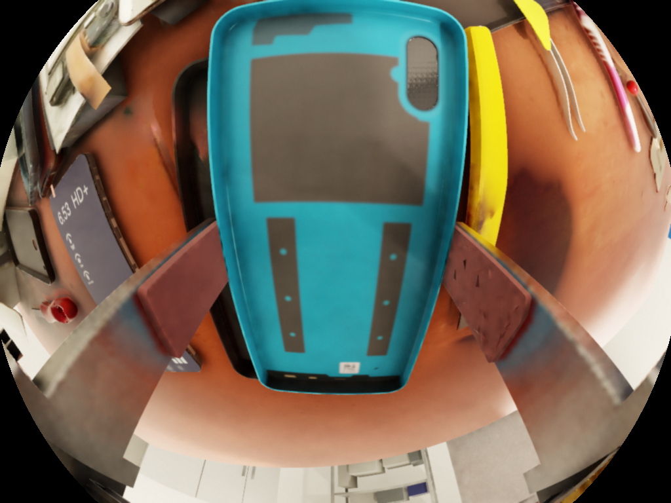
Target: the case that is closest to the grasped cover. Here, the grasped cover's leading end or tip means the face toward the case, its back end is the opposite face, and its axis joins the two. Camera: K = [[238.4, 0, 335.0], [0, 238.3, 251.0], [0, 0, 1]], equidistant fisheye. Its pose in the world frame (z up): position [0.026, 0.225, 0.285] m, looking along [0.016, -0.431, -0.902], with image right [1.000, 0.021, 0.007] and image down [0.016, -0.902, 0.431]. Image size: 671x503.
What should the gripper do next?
Shift the grasped cover 18.7 mm left and 17.0 mm farther from the camera. Then guide it straight in.

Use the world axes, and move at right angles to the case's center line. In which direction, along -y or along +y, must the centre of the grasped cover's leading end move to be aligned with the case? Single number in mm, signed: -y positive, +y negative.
+12.0

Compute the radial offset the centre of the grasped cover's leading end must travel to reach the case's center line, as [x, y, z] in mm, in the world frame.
[-22.3, -12.0, 0.0]

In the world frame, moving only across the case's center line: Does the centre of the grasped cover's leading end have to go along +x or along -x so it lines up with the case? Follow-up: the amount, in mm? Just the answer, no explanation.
22.3 mm -x

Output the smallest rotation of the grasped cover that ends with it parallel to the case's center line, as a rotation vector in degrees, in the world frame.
[0, 1, 0]
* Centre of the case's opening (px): [279, 263]
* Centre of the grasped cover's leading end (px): [335, 245]
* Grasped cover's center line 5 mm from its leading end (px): [334, 251]
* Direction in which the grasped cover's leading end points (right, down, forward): [0.01, -0.43, 0.90]
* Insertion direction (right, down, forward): [-0.01, -0.43, 0.90]
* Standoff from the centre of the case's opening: 7.7 mm
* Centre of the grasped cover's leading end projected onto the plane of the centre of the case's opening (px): [335, 237]
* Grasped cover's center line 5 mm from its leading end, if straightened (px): [335, 251]
